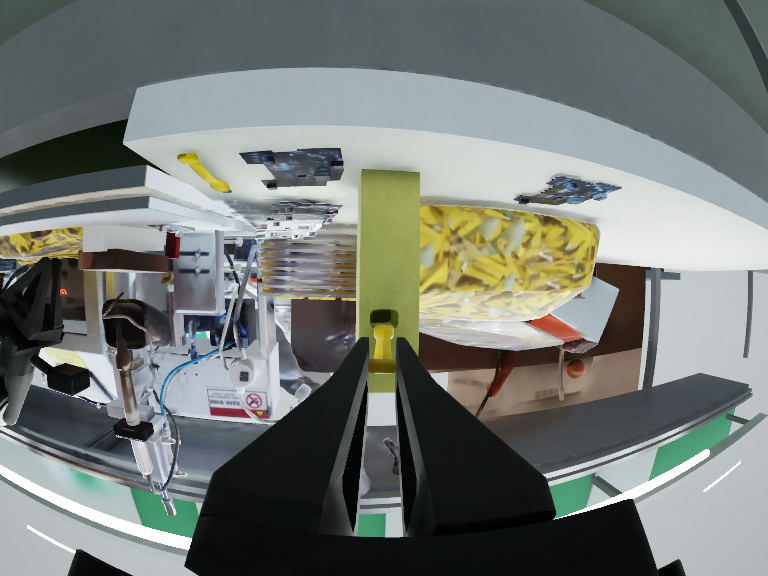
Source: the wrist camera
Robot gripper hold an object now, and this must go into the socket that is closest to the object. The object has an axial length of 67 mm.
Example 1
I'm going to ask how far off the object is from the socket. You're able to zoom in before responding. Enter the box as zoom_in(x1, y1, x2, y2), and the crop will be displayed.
zoom_in(330, 280, 430, 380)
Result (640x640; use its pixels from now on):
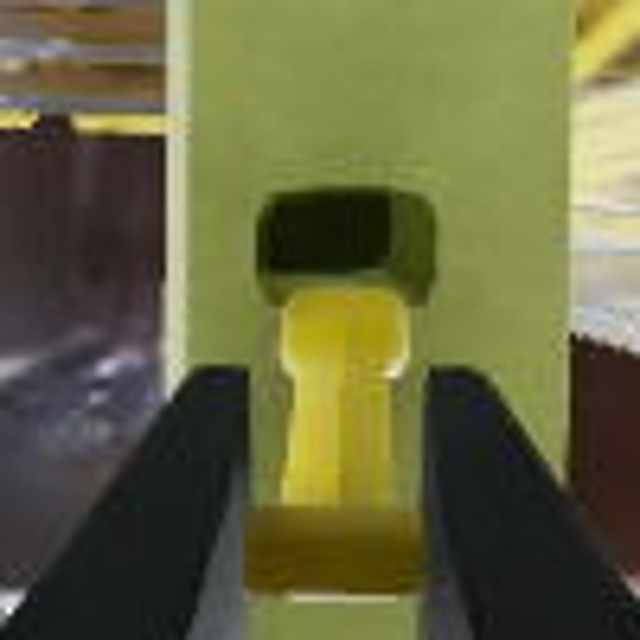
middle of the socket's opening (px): x=347, y=250
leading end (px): x=346, y=293
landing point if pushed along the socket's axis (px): x=343, y=290
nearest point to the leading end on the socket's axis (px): x=350, y=253
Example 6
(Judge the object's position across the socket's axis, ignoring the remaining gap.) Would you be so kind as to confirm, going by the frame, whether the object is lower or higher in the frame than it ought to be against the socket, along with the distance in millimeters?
Lower, 3 mm
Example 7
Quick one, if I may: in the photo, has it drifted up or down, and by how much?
Down, 3 mm
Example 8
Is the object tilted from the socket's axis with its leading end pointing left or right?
right
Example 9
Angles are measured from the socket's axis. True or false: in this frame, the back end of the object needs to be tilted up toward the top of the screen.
True
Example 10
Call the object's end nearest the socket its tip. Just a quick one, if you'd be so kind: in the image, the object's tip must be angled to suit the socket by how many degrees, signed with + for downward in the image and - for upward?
+5°
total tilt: 9 degrees
